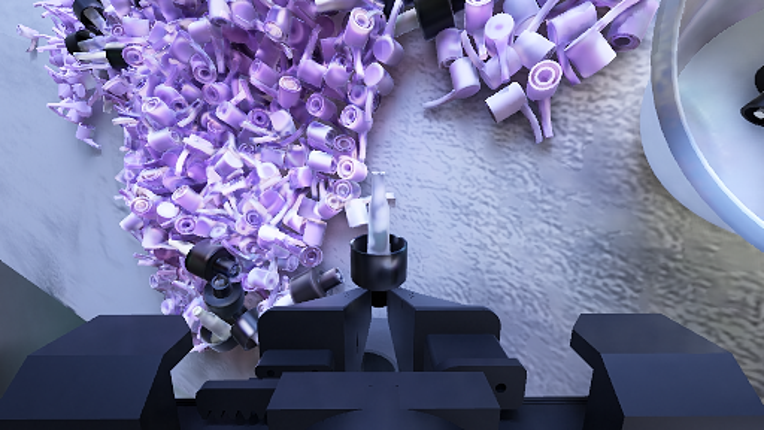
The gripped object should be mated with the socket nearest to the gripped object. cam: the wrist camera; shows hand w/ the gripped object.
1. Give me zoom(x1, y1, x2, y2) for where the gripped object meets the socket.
zoom(180, 90, 520, 430)
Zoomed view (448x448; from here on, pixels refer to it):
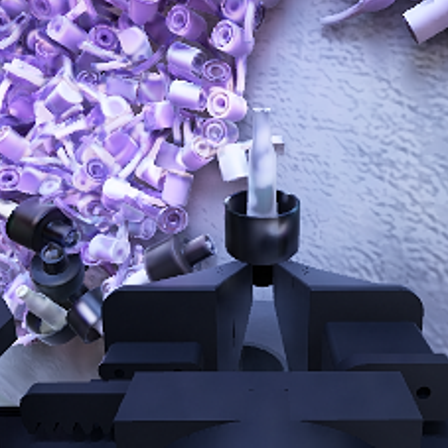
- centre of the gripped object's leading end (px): (262, 277)
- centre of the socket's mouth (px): (243, 367)
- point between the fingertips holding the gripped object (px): (265, 265)
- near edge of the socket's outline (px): (240, 394)
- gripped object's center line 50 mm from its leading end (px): (262, 166)
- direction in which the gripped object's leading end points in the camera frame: [0.00, 0.96, 0.29]
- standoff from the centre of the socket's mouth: 30.0 mm
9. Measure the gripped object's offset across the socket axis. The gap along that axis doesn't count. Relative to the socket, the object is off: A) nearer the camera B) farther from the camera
B
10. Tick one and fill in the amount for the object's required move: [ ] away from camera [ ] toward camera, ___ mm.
Toward camera, 16.5 mm
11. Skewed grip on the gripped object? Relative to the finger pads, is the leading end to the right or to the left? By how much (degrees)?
0°
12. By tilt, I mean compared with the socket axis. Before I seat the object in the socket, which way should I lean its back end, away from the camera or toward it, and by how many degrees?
Away from the camera, by 14 degrees.
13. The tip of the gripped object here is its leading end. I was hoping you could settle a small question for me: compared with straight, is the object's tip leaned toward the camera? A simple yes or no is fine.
No
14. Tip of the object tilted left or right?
Right
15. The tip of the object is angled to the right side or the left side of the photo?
It is angled to the right side.
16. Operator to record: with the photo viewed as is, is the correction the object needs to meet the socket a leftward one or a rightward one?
Leftward
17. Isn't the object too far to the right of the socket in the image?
Yes
